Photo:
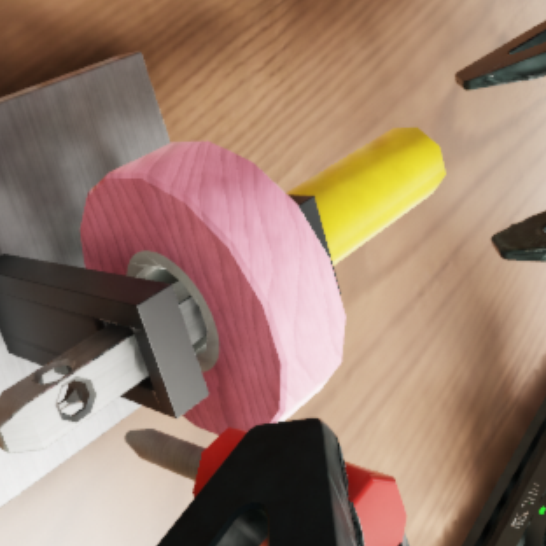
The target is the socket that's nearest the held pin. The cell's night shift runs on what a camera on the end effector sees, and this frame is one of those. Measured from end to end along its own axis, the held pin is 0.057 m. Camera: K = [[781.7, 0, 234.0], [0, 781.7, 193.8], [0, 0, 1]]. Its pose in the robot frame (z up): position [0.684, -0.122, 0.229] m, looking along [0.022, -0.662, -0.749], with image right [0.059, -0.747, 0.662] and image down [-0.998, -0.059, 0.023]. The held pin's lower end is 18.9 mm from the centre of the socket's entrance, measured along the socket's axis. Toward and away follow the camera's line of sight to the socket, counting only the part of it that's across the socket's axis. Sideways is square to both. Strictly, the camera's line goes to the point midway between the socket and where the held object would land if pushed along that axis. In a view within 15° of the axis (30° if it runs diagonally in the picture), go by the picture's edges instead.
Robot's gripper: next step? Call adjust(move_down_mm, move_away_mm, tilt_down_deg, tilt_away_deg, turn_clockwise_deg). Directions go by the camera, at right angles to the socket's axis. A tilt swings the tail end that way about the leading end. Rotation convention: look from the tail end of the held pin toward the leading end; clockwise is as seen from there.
adjust(-2.4, -1.8, 2, -1, 0)

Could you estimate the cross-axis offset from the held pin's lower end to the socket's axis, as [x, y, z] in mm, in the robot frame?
[2.9, 0.6, 0.0]

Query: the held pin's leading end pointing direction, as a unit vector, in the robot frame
[-0.02, 0.03, -1.00]

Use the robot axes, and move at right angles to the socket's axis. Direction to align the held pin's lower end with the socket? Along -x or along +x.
+x
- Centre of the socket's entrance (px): [76, 399]
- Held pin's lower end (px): [129, 436]
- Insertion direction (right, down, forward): [-0.66, -0.02, 0.75]
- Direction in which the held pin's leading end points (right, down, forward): [-0.68, 0.00, 0.73]
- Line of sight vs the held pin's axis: 39 degrees
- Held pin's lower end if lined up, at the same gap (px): [127, 421]
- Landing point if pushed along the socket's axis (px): [77, 413]
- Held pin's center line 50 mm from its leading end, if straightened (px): [329, 527]
